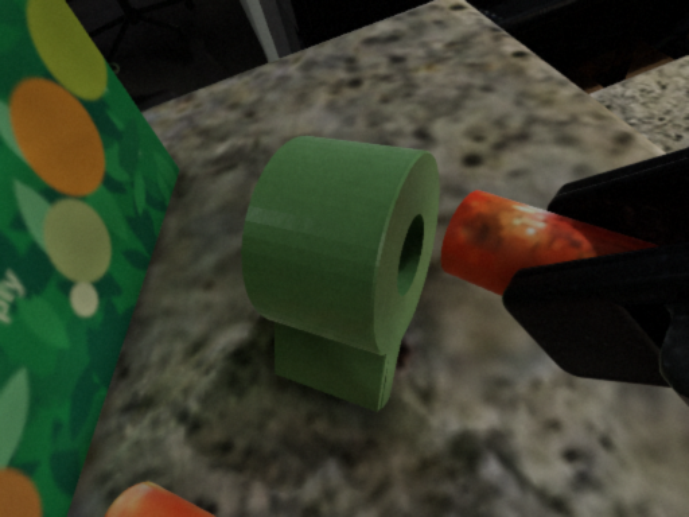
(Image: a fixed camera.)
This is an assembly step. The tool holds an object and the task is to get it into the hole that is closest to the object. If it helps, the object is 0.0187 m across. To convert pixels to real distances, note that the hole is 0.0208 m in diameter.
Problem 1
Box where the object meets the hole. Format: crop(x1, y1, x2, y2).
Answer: crop(340, 90, 660, 410)
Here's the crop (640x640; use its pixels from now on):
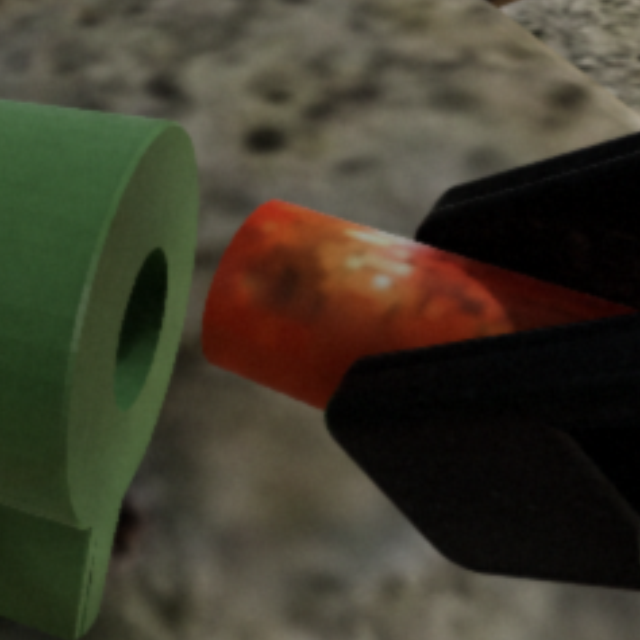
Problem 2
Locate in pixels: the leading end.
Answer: [248, 285]
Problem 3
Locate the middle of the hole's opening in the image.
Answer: [142, 330]
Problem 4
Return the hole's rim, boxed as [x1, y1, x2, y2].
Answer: [114, 247, 167, 411]
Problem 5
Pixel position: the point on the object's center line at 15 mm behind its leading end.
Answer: [388, 335]
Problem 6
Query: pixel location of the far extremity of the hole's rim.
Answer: [160, 331]
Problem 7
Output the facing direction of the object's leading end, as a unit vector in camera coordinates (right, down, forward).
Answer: [-0.74, -0.36, 0.56]
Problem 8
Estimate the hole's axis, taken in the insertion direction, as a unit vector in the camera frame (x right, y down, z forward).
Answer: [-0.90, -0.21, 0.37]
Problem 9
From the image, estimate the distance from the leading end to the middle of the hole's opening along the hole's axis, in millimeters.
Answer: 12.7 mm
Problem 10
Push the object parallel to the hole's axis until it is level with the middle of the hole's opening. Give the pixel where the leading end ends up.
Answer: [134, 263]
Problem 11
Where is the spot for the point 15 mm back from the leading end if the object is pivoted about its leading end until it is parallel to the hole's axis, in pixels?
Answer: [399, 313]
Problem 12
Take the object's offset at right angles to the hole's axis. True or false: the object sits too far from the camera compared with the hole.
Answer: False
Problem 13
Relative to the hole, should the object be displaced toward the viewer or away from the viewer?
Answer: Away from the viewer
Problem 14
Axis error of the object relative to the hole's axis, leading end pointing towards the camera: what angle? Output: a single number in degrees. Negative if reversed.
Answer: -14
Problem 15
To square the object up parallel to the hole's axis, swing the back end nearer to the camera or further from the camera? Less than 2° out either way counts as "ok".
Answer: Further
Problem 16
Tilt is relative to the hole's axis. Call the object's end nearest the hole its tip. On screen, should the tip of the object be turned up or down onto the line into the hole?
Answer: down
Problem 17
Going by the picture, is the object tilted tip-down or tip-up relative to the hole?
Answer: tip-up
